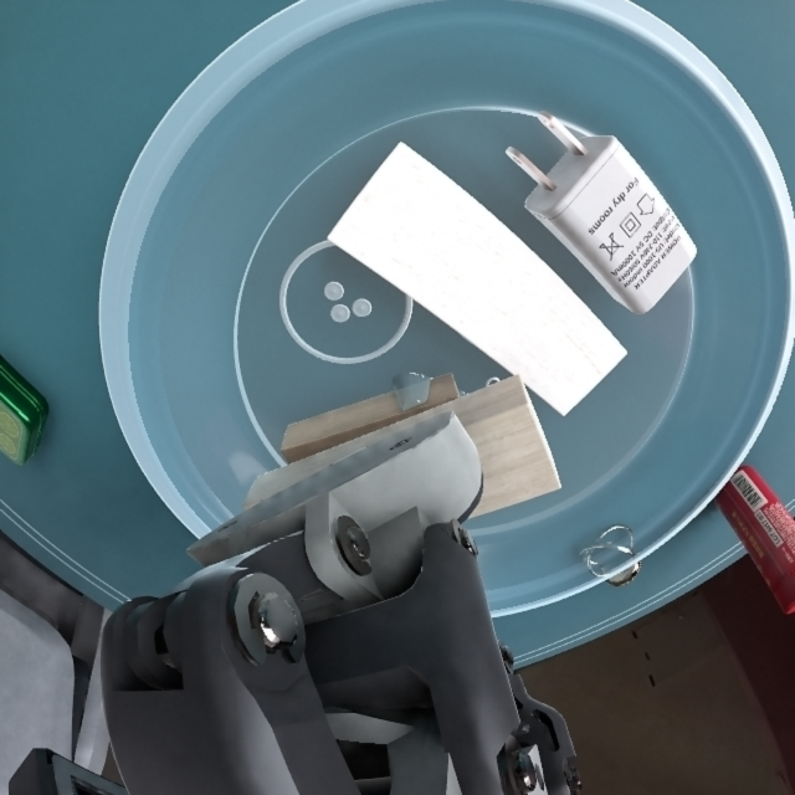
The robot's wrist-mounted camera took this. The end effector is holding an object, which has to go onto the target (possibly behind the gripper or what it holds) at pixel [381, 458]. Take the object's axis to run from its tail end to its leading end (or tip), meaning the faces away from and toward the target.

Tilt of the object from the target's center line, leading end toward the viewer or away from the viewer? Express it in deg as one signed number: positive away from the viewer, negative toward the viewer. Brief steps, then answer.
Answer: Leading end at (393, 469)
10 mm back along its center line: (389, 492)
If it were straight, that would be at (394, 492)
The difference has a component of 0.5 px toward the viewer
At about 2.43 px/mm, that's 0.5 / 2.43 = 0.2 mm
Its tail end leans asin(0.2 / 10) = 1° that way, so its leading end points away from the viewer
Final answer: 1
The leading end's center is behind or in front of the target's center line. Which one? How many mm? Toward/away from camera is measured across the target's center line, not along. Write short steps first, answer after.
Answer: Leading end at (393, 469), target at (381, 458)
Gap along the axis ≈ 8.4 mm
Pushed straight on, it lands at (392, 451)
Its miss has a component of 7.0 px toward the viewer
Scale that way ≈ 2.36 px/mm
Offset = 7.0 / 2.36 = 3.0 mm
Final answer: 3.0 mm in front
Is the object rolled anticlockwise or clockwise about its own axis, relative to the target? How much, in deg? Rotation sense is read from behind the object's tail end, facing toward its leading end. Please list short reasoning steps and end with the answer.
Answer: Across its leading end, its midline runs from (283, 504) to (537, 416)
Matched to the target, that would run from (271, 490) to (543, 437)
So it's rolled about 10° anticlockwise
Final answer: 10 degrees anticlockwise
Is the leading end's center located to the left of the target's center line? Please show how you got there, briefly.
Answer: Leading end at (393, 469), target at (381, 458)
Gap along the axis ≈ 8.4 mm
Pushed straight on, it lands at (392, 451)
Its miss has a component of 11.7 px to the right
Scale that way ≈ 3.12 px/mm
Offset = 11.7 / 3.12 = 3.7 mm
Final answer: No
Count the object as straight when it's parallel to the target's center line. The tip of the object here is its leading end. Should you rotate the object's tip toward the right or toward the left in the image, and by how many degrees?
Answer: Toward the left, 8°
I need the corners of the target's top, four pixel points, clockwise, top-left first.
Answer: (277, 450), (460, 393), (481, 463), (318, 508)
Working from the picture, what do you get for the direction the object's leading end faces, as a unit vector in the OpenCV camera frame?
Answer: [0.11, -0.52, 0.85]
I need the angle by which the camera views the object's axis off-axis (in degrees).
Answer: 42
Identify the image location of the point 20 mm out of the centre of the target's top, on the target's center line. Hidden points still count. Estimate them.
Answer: (381, 504)
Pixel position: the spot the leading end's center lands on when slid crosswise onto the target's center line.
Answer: (381, 476)
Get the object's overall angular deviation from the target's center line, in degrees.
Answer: 9
